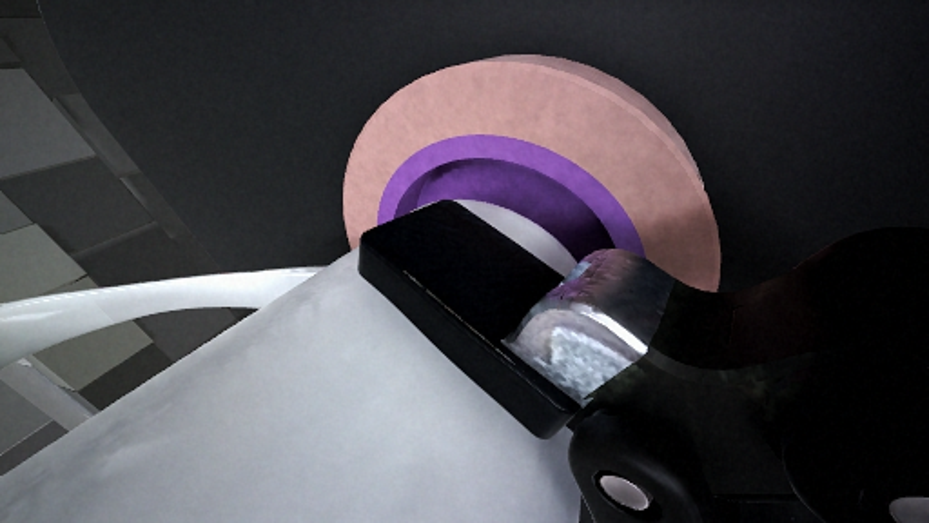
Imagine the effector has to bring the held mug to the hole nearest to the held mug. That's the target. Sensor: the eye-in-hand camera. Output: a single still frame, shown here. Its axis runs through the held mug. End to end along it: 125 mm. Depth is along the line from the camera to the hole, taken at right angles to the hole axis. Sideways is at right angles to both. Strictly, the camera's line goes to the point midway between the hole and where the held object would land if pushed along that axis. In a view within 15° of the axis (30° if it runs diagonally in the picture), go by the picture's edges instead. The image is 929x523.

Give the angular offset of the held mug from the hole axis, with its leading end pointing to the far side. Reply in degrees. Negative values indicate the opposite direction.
-1
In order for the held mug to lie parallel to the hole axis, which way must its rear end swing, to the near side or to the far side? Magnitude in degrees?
1° to the near side
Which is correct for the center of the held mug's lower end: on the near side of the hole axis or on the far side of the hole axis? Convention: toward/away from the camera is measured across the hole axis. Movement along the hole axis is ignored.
far side
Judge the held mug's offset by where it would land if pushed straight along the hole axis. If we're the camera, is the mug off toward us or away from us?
away from us
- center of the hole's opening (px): (492, 274)
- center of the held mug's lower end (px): (482, 295)
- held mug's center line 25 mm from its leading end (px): (447, 350)
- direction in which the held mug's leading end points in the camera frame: [0.42, -0.53, 0.73]
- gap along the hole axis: 2 mm
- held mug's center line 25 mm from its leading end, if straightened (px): (449, 350)
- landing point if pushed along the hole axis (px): (484, 292)
